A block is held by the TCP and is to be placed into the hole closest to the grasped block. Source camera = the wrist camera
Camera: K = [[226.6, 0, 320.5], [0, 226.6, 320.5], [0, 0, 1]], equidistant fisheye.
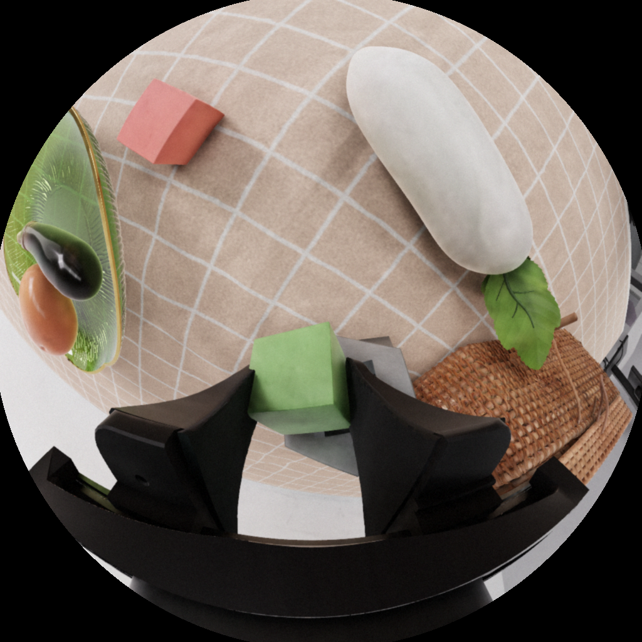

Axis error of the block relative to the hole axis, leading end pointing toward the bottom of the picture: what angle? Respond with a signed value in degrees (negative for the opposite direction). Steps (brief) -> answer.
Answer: Leading end at [316, 399]
30 mm back along its center line: [290, 371]
If it were straight, that would be at [291, 376]
The difference has a component of 5.7 px toward the top of the picture
At about 2.44 px/mm, that's 5.7 / 2.44 = 2.3 mm
Its back end leans asin(2.3 / 30) = 4° that way, so its leading end points toward the bottom of the picture
So: 4
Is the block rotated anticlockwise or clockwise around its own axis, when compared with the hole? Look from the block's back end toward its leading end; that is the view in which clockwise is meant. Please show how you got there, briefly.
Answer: Across its leading end, its midline runs from [284, 403] to [351, 393]
Matched to the hole, that would run from [284, 405] to [351, 391]
So it's rolled about 3° clockwise
So: clockwise
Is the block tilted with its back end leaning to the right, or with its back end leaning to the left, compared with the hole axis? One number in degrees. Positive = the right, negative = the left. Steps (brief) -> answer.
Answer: Leading end at [316, 399]
30 mm back along its center line: [290, 371]
If it were straight, that would be at [291, 376]
The difference has a component of 1.8 px to the left
At about 2.45 px/mm, that's 1.8 / 2.45 = 0.7 mm
Its back end leans asin(0.7 / 30) = 1° that way, so its leading end points to the right
So: -1
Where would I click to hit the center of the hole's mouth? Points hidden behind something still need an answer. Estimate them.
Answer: [344, 398]
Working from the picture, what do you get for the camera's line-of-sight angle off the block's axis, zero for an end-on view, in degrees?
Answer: 28
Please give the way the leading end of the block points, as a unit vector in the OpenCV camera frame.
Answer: [0.31, 0.62, 0.72]
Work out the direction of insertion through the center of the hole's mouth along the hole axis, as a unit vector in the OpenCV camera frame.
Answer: [0.29, 0.57, 0.77]
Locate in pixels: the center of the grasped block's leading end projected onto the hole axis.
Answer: [341, 393]
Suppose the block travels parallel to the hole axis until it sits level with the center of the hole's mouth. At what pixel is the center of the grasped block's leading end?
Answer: [321, 404]
